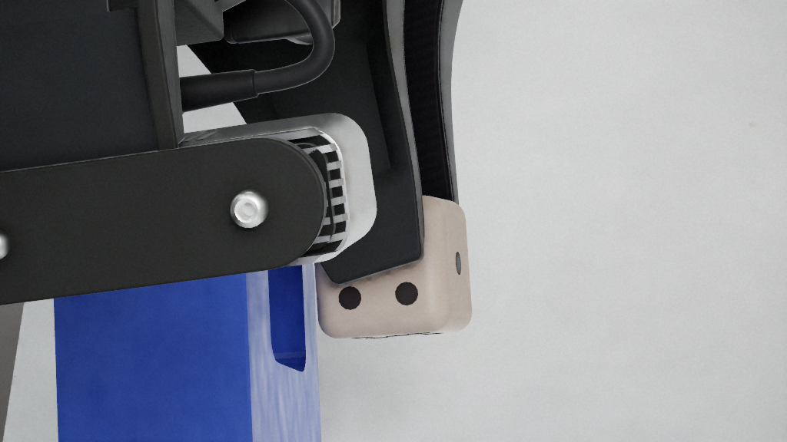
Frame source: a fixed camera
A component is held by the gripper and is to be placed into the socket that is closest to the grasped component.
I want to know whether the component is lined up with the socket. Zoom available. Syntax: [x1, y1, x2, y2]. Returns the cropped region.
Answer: [160, 62, 540, 442]
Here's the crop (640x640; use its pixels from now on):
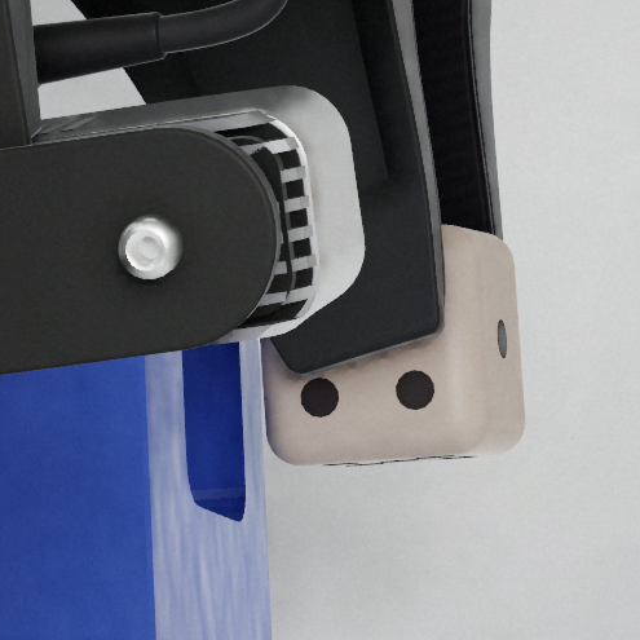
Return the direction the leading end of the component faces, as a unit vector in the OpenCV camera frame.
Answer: [-0.97, 0.08, 0.24]
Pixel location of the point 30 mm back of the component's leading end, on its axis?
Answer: (501, 339)
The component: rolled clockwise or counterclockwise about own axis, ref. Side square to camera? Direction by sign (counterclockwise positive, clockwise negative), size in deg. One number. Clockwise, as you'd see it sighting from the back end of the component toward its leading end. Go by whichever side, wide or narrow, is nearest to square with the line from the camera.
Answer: -3
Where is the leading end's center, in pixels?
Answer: (282, 356)
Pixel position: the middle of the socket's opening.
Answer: (212, 383)
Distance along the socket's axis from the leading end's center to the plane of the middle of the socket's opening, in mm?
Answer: 10 mm
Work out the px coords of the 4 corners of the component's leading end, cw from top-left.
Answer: (247, 249), (302, 258), (315, 460), (261, 458)
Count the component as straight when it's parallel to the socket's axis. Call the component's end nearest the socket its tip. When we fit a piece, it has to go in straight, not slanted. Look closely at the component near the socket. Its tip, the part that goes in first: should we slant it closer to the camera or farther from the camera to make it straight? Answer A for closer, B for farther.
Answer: A
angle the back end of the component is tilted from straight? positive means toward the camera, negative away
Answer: +3°
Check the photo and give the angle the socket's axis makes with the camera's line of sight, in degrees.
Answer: 77°
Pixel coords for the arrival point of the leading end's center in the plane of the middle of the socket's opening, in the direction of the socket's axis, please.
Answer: (209, 362)
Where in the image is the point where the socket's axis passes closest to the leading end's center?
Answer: (286, 377)
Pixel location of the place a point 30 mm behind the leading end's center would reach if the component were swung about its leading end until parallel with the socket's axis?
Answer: (503, 340)
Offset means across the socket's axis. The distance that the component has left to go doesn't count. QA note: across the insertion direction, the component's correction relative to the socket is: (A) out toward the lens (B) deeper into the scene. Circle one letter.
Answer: B
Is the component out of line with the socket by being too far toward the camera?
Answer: Yes
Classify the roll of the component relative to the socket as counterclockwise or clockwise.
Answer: Counterclockwise
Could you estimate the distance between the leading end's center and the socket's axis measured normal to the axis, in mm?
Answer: 3 mm
